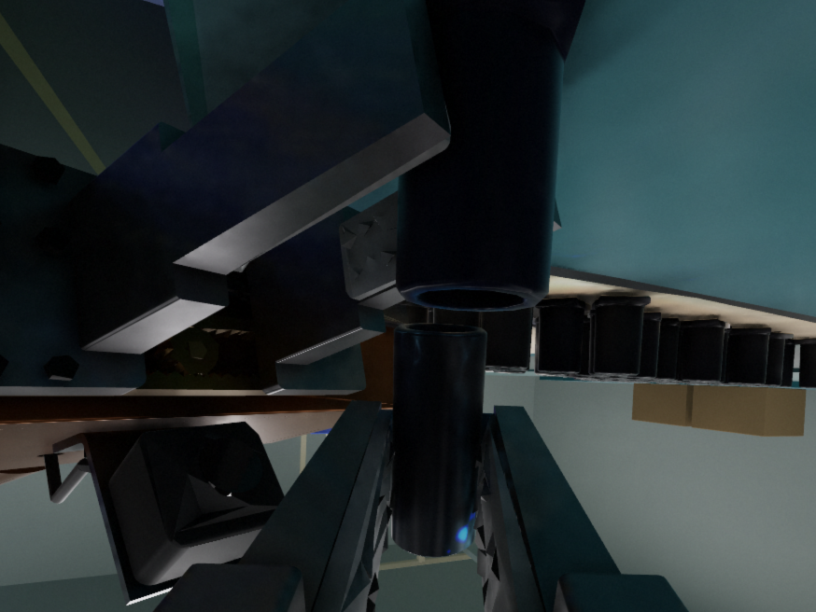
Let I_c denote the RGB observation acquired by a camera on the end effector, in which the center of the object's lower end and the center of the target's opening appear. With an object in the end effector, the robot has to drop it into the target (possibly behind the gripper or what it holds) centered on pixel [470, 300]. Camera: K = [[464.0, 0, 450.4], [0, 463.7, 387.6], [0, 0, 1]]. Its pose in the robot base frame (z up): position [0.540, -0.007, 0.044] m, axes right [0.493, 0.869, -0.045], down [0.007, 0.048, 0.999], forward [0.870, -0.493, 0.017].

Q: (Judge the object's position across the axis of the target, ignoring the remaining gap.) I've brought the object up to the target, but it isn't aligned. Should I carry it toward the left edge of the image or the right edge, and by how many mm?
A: The right edge, 3.7 mm
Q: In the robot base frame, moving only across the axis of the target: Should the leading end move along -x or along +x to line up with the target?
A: -x
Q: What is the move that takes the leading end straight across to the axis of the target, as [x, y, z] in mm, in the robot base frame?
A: [-0.8, 4.7, 0.0]
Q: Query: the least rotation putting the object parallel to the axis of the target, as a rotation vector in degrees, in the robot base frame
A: [-6, -11, 0]
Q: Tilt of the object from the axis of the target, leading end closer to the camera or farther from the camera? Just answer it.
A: Closer
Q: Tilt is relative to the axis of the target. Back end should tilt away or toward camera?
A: toward
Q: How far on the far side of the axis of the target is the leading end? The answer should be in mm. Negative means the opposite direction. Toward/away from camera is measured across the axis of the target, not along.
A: +3.0
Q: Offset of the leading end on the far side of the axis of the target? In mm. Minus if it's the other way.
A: +3.0
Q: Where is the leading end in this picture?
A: (441, 327)
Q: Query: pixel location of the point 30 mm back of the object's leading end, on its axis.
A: (433, 528)
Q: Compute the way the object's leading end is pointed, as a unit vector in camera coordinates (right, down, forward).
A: [0.04, -0.97, -0.23]
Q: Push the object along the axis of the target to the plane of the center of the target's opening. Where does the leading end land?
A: (442, 303)
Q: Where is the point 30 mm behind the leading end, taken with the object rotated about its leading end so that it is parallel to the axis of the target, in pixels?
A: (431, 549)
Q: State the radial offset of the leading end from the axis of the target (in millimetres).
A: 4.8 mm
